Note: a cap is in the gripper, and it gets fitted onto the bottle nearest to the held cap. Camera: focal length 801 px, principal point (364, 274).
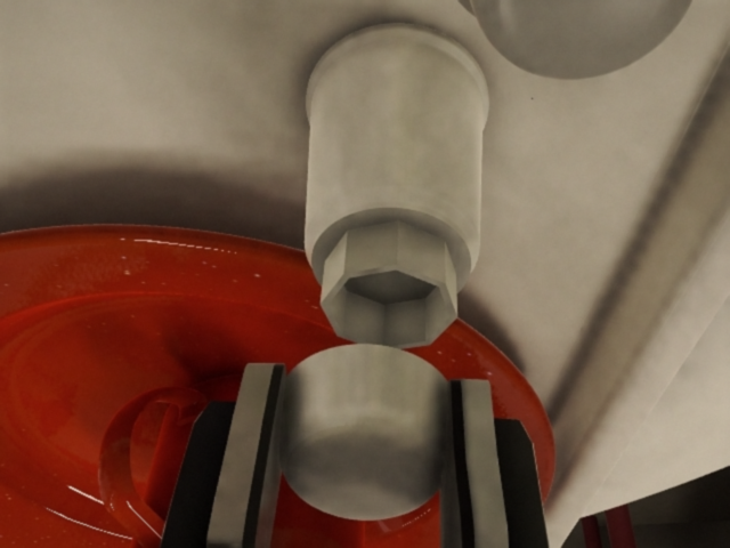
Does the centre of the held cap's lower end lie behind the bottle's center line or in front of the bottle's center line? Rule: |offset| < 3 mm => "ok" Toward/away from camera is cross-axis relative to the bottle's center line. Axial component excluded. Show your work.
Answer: Leading end at (366, 407), bottle at (389, 311)
Gap along the axis ≈ 17.8 mm
Pushed straight on, it lands at (371, 330)
Its miss has a component of 20.3 px away from the viewer
Scale that way ≈ 3.22 px/mm
Offset = 20.3 / 3.22 = 6.3 mm
=> Behind

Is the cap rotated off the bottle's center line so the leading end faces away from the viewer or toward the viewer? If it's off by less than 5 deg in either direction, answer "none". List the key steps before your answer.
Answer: If it were straight, the cap would be seen about 57° from end-on
It's seen about 49° from end-on
Its tail end leans 57 - 49 = 8° toward the viewer, so its leading end points away from the viewer
=> Away

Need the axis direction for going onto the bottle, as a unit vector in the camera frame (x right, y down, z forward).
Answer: [0.05, -0.74, 0.67]

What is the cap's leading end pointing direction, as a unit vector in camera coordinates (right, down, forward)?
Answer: [0.04, -0.63, 0.77]

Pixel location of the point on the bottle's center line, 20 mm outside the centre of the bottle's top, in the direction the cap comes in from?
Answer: (385, 399)

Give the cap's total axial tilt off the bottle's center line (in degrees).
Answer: 9
